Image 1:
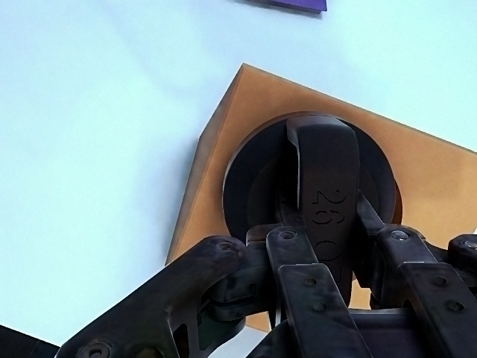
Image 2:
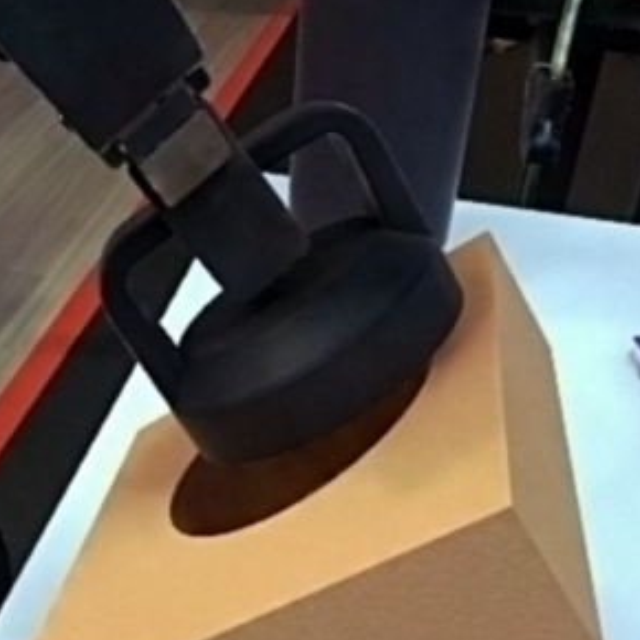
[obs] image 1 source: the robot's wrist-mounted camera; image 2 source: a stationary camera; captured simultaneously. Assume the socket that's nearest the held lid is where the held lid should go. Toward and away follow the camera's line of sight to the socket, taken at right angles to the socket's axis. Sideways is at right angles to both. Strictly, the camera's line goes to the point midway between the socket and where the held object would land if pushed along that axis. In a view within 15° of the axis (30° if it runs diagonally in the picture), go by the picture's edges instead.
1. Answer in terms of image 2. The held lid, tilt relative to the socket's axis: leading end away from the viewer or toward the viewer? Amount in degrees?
1 degree away
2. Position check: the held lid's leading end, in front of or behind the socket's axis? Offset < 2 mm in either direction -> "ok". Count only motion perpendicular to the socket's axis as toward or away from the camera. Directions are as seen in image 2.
Behind
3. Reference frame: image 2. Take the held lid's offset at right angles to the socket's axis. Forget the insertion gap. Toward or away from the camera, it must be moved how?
Toward the camera
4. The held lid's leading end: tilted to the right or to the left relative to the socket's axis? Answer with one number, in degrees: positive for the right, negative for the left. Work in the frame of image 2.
-2
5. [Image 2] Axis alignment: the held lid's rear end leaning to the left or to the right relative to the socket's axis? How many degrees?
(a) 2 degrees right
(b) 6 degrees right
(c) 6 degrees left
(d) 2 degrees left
a
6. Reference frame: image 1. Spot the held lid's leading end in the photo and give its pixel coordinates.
(303, 192)
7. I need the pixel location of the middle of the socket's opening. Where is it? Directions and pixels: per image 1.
(323, 217)
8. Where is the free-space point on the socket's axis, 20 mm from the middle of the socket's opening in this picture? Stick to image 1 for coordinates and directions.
(330, 234)
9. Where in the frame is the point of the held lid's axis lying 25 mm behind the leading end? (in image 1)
(313, 209)
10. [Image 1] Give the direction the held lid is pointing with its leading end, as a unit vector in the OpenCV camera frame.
[0.00, -0.25, 0.97]
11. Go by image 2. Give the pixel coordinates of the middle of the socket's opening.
(295, 428)
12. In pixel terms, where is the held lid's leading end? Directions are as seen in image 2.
(325, 367)
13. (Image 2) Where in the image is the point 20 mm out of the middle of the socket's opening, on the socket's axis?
(248, 362)
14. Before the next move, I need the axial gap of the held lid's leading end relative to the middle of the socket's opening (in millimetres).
4
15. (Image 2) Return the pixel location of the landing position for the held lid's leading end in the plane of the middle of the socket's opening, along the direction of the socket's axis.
(334, 381)
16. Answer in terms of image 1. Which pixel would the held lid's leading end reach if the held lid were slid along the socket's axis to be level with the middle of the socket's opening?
(302, 189)
